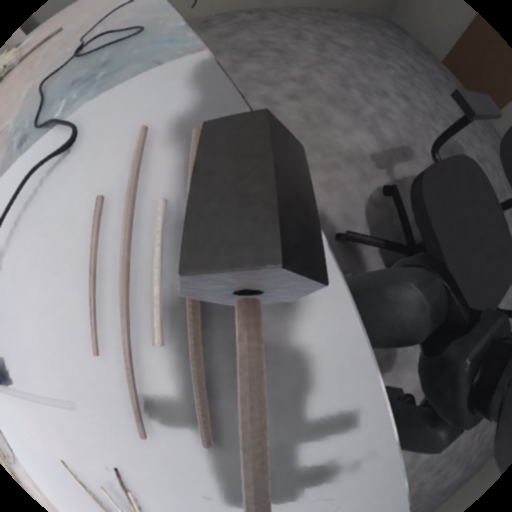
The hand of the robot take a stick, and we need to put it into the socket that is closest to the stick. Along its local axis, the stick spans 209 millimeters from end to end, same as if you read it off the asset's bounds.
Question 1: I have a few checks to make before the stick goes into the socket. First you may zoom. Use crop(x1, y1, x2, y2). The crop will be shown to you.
crop(170, 260, 300, 390)
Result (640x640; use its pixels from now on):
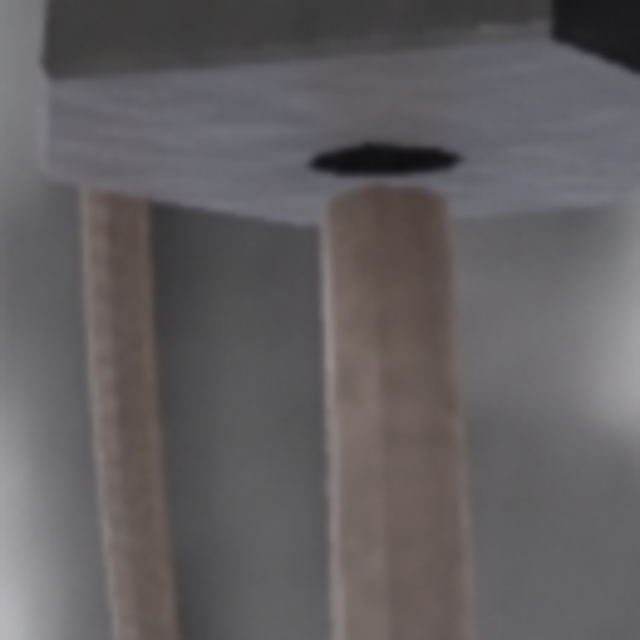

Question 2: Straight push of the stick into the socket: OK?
No. Tilt the stick's rear end 7° away from the camera, pivoting on its leading end. Then guide it straight in.

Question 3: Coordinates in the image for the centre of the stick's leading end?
(383, 203)

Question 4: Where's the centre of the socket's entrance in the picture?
(386, 161)

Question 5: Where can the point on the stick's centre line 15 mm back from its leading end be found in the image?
(392, 473)

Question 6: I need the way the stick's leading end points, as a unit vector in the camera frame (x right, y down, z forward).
[-0.04, -0.87, 0.49]

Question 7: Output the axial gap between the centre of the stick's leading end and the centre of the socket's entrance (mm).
2 mm

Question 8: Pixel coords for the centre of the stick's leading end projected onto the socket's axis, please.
(387, 201)

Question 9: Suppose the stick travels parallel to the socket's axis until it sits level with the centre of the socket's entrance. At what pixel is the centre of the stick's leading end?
(382, 164)
